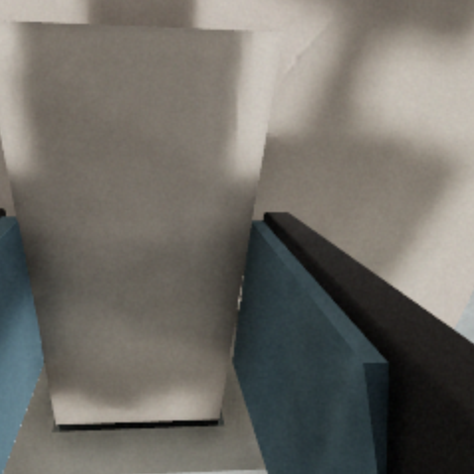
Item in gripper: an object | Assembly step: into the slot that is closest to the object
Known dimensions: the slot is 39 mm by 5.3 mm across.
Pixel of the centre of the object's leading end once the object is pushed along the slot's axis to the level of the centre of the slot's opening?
(139, 425)

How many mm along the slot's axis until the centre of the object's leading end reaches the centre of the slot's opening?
3.0 mm

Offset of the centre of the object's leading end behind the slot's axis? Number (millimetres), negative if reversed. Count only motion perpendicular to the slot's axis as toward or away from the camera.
-1.9

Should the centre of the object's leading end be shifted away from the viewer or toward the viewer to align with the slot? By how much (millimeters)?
away, 1.9 mm

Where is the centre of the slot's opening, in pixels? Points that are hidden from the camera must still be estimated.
(139, 418)

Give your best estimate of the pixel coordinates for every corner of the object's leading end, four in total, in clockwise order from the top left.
(57, 416), (217, 411), (219, 419), (56, 424)

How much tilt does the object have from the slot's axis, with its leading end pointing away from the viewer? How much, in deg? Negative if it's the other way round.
-3

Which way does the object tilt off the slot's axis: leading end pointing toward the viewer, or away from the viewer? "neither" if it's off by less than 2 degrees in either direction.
toward

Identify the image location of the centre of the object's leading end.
(138, 417)

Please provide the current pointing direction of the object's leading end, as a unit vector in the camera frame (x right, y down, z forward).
[-0.03, 0.82, 0.57]

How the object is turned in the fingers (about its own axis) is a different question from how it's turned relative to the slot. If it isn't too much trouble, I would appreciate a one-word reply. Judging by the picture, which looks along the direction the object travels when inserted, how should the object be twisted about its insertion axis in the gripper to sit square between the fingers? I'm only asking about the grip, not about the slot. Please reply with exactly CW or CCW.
CW

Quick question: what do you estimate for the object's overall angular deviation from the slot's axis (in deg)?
3 degrees
